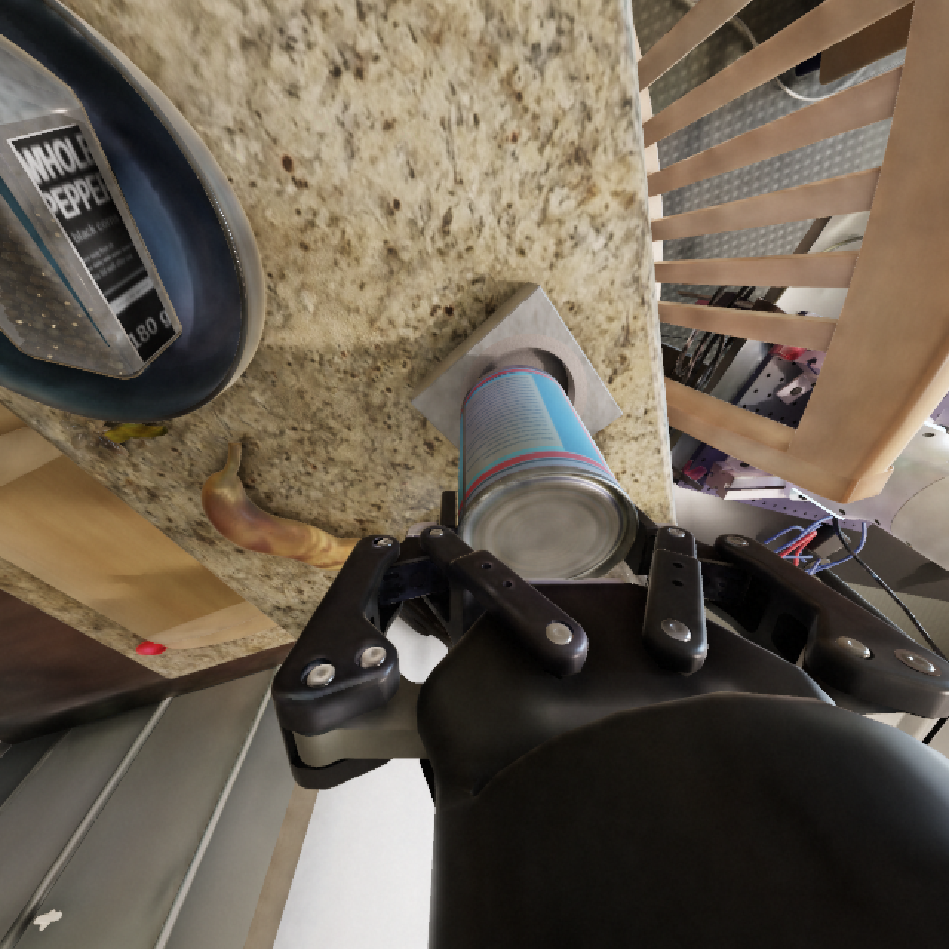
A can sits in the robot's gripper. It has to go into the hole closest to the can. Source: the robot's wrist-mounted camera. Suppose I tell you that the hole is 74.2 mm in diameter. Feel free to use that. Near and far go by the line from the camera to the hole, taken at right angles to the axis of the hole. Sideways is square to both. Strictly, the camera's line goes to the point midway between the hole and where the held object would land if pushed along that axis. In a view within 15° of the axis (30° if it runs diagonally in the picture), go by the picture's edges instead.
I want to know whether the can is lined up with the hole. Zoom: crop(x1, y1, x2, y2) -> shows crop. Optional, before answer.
crop(340, 230, 650, 540)
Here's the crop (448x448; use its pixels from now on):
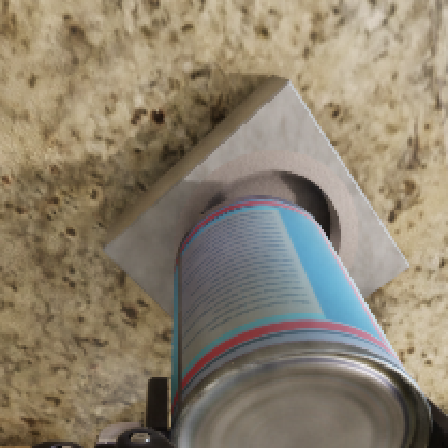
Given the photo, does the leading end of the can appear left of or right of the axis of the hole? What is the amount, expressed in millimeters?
11 mm left
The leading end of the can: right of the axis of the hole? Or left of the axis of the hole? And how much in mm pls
11 mm left
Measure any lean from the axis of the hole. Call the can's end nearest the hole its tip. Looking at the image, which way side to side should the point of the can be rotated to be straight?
Left
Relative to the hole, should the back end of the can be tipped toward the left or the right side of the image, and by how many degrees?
Toward the right side, 3 degrees
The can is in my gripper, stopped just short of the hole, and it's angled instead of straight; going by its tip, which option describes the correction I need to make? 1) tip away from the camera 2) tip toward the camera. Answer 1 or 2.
1
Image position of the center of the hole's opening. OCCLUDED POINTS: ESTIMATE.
(266, 248)
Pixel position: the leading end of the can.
(251, 269)
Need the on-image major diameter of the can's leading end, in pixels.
155
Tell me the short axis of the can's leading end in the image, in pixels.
136
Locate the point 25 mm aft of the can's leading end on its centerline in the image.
(258, 296)
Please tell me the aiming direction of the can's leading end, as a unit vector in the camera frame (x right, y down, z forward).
[-0.03, -0.60, 0.80]
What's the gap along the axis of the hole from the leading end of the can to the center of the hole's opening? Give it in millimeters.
Unclear from this far: probably 6 to 32 mm. A closer look would settle it.
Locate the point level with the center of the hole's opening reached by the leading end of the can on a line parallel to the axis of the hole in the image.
(246, 256)
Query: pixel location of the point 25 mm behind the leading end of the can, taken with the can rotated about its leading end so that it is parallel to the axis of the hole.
(259, 292)
